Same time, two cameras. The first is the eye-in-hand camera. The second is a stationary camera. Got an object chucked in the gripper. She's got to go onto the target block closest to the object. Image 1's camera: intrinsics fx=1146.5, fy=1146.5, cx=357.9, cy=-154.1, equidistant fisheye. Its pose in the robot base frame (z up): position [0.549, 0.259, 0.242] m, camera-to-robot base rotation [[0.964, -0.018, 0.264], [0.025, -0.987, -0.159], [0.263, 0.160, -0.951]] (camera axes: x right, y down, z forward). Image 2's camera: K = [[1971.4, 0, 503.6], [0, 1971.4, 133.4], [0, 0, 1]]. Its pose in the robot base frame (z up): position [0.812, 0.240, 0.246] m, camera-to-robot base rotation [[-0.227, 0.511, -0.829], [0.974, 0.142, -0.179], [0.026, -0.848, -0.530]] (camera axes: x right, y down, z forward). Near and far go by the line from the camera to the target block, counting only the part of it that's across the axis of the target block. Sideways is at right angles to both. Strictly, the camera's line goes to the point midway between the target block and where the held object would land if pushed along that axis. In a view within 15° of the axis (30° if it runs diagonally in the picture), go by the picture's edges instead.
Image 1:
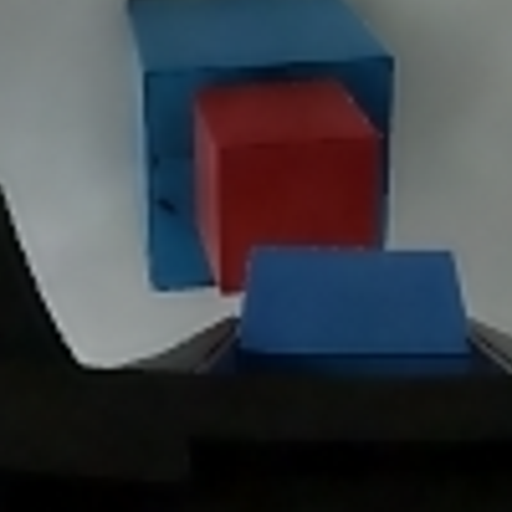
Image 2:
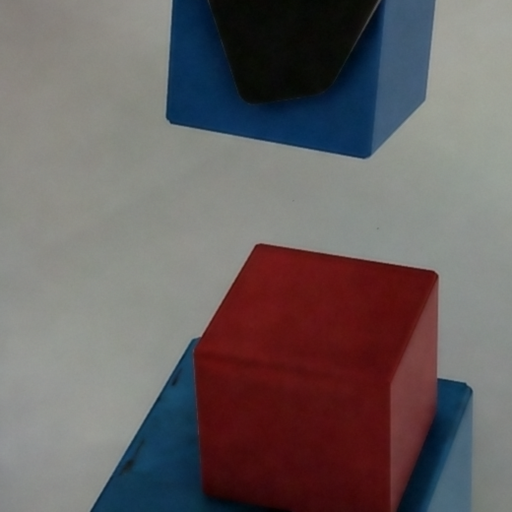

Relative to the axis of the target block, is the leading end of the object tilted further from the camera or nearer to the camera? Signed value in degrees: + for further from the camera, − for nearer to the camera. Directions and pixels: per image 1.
7

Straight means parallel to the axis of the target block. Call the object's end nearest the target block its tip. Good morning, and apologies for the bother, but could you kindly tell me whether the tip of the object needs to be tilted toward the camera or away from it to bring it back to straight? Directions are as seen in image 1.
Toward

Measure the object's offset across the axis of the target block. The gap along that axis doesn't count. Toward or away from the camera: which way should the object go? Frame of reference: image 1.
Toward the camera

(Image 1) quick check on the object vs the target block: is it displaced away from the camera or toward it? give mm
away from the camera, 1.8 mm

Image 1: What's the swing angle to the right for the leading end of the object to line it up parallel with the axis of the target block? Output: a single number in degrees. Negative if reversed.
-13

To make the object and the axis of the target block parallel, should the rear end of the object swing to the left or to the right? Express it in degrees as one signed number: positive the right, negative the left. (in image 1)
13

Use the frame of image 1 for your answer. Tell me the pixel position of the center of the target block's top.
[299, 218]

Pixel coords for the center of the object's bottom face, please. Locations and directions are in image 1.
[348, 330]

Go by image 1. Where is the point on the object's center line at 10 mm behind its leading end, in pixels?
[349, 367]

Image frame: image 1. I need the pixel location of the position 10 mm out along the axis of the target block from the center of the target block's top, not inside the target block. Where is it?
[313, 245]

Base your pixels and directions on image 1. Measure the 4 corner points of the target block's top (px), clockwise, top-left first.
[216, 146], [382, 133], [377, 282], [219, 298]

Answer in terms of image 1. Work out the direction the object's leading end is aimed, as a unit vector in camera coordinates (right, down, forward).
[-0.01, -0.13, 0.99]

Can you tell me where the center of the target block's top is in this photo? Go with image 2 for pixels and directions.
[319, 308]

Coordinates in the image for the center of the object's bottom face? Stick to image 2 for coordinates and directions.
[300, 113]

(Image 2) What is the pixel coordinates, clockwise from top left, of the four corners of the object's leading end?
[162, 124], [238, 70], [426, 102], [369, 162]

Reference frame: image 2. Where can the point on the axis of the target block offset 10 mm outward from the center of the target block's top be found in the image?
[317, 253]

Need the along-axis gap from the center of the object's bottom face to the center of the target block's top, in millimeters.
33.7

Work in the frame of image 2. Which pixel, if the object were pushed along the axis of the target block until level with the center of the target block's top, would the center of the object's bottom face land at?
[306, 305]

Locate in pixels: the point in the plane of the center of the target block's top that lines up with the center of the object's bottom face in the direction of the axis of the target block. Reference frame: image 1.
[299, 228]

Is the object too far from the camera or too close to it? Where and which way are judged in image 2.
Too far from the camera, by 0.8 mm.

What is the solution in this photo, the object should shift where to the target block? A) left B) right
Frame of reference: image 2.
B
